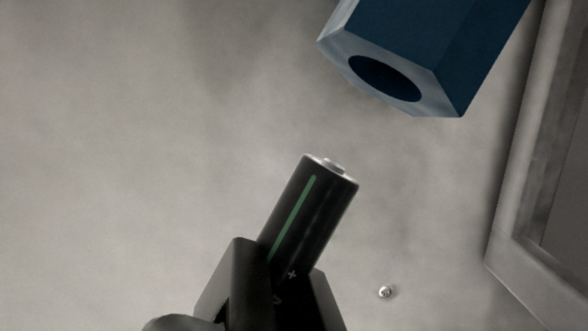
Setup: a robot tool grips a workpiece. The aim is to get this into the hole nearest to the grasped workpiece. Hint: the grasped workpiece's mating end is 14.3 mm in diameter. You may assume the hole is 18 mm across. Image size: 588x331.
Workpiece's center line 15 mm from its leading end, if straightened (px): (299, 223)
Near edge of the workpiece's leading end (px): (333, 165)
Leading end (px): (335, 163)
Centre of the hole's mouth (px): (383, 79)
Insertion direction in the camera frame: [0.51, -0.86, 0.01]
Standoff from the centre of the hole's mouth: 21.3 mm
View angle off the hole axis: 71.9°
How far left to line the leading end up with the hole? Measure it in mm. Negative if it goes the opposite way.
0.2
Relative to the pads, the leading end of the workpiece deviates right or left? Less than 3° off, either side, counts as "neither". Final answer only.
neither
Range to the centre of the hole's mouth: 8.8 cm
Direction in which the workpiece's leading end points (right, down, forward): [0.48, -0.87, -0.14]
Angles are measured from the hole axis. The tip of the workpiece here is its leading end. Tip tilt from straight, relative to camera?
8.9° toward the camera.
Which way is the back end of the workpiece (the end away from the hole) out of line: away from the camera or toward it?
Away from the camera
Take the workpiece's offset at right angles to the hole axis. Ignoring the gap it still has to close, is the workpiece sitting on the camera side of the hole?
Yes
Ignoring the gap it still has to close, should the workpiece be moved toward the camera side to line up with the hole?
No
